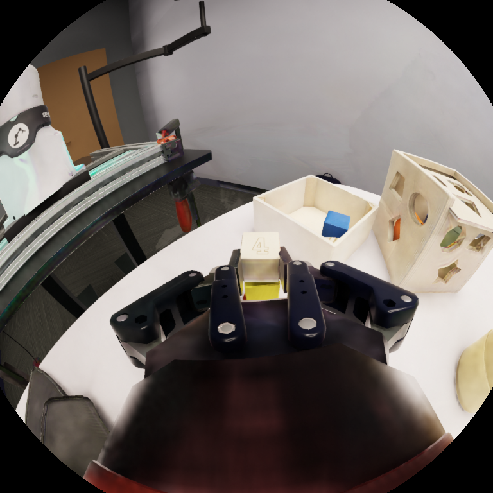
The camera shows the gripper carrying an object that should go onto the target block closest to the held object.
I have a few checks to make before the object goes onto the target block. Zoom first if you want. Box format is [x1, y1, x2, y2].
[220, 210, 320, 310]
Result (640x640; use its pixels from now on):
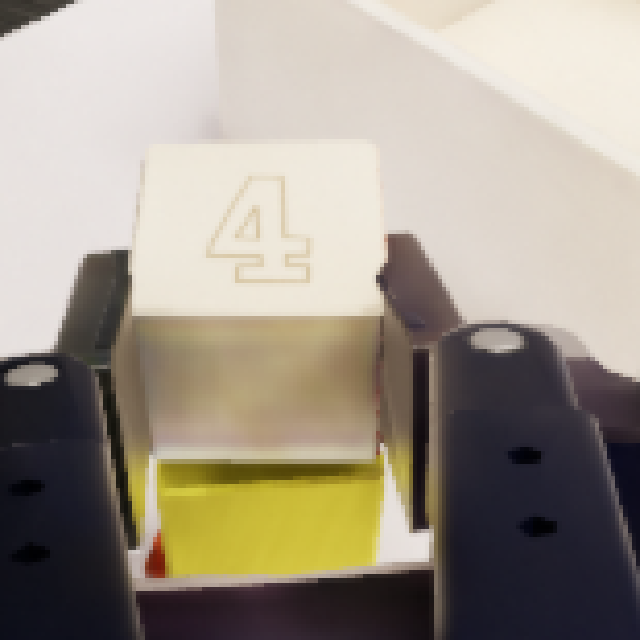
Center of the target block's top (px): (263, 396)
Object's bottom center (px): (266, 374)
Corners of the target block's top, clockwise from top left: (150, 322), (358, 307), (389, 477), (154, 494)
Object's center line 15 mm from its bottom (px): (262, 298)
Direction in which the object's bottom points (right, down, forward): [0.09, 0.72, 0.69]
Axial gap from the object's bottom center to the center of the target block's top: 4.7 mm
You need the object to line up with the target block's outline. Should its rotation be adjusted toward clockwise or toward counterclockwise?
It should be adjusted toward counterclockwise.
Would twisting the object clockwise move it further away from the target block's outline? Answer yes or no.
Yes
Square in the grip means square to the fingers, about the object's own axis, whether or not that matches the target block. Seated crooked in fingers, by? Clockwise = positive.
+5°
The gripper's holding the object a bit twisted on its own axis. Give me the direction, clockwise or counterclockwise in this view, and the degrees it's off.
Clockwise, 5°
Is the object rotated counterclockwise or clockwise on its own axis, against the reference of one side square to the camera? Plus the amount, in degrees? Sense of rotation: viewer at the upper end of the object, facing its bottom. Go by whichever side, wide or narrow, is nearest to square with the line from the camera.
3° clockwise
